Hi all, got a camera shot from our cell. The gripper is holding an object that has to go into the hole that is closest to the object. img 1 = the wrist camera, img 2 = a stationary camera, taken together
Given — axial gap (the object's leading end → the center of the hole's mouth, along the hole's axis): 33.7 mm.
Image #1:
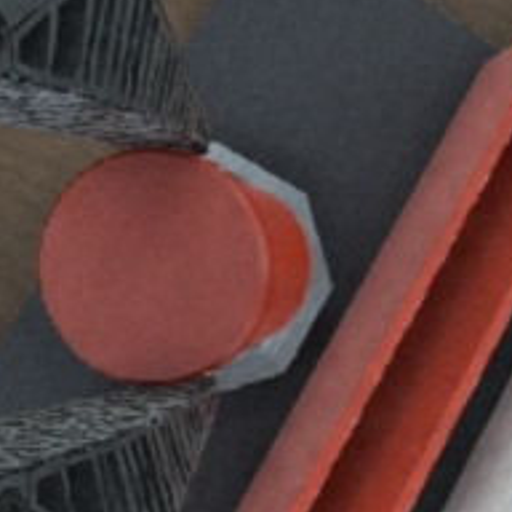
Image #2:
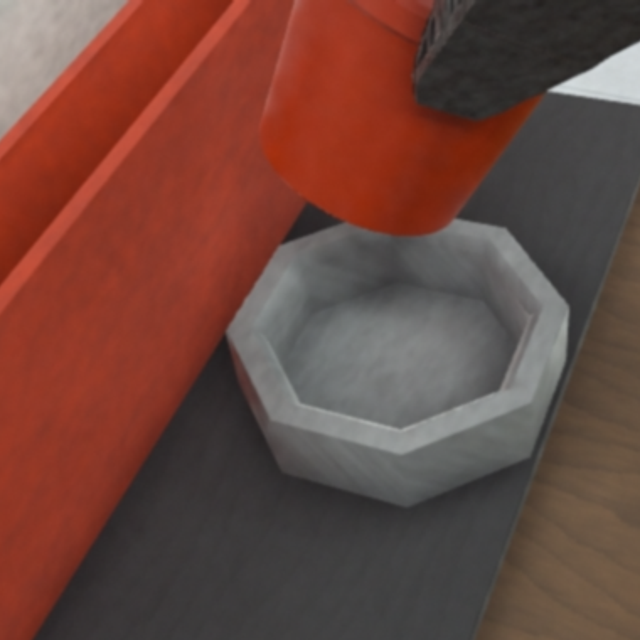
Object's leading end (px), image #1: [231, 265]
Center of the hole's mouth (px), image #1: [201, 271]
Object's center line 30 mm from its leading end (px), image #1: [160, 267]
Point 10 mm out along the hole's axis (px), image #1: [205, 269]
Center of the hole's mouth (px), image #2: [395, 318]
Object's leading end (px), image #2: [360, 166]
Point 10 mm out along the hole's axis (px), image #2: [391, 275]
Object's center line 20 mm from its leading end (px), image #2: [415, 52]
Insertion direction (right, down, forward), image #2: [0.10, 0.68, 0.73]
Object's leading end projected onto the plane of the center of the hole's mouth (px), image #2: [377, 322]
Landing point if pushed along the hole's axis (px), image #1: [215, 269]
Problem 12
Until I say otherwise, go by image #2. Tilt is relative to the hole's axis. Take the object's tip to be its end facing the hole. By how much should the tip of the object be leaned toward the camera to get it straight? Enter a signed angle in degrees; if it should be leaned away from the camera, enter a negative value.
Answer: -5°
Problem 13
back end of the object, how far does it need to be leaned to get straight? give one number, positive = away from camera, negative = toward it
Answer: -5°
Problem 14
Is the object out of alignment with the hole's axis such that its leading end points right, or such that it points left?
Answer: Left
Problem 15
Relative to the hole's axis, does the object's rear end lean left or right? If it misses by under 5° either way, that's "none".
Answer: Right
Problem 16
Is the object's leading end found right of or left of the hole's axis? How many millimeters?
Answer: Left, 3.0 mm
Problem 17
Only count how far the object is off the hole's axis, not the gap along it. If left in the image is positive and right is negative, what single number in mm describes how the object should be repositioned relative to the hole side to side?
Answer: -3.0 mm
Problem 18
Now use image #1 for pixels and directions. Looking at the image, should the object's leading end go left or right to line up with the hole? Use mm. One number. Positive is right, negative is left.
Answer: -3.0
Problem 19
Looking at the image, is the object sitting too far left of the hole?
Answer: No
